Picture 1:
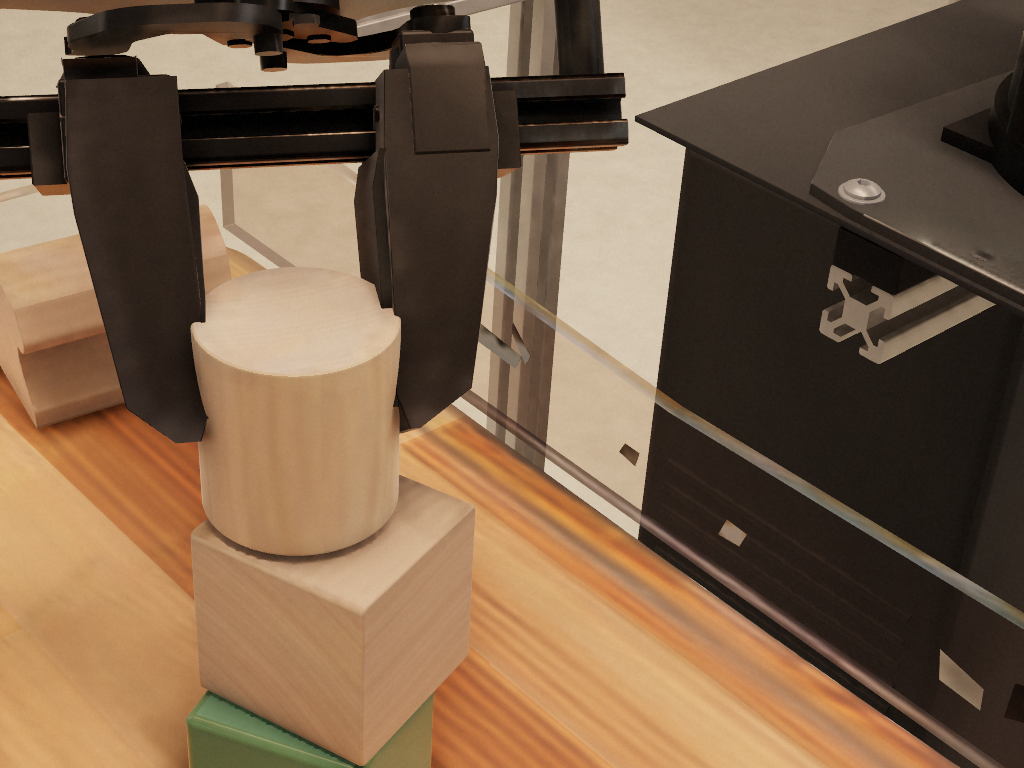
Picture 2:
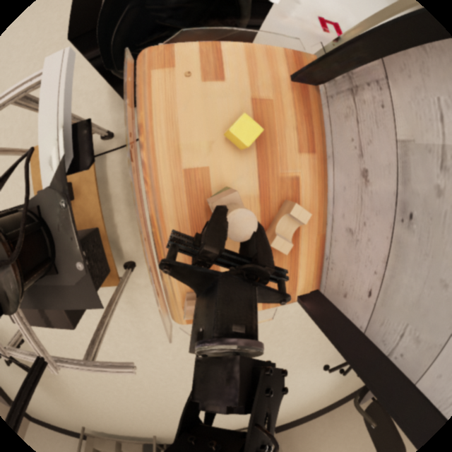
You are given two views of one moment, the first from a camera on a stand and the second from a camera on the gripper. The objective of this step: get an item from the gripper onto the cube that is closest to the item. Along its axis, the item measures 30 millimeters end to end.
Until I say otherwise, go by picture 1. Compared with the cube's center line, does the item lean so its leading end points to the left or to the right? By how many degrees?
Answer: 0°
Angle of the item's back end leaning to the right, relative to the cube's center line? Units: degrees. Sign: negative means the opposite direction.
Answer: 0
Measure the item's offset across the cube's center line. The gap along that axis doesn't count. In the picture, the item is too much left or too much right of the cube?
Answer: Too much left
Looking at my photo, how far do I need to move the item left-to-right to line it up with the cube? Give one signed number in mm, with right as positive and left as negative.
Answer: +5 mm
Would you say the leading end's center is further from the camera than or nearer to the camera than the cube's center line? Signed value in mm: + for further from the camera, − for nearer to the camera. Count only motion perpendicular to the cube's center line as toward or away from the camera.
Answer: 4
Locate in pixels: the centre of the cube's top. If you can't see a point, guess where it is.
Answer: (335, 516)
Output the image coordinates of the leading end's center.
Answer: (300, 495)
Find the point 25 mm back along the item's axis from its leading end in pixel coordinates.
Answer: (297, 348)
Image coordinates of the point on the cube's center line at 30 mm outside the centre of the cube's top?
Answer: (335, 337)
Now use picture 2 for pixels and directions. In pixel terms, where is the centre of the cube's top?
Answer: (230, 211)
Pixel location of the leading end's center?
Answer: (232, 217)
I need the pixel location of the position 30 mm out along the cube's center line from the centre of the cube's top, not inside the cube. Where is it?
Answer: (237, 218)
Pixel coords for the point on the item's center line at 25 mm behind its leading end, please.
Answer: (239, 224)
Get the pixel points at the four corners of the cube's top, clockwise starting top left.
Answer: (209, 203), (238, 190), (249, 218), (222, 231)
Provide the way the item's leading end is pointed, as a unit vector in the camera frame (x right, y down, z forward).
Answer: [-0.19, -0.26, 0.95]
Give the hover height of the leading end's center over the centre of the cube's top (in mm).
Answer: 1 mm
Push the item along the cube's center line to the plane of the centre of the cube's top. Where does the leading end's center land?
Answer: (232, 217)
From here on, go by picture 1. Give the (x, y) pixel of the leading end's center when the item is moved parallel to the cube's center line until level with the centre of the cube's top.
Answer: (301, 502)
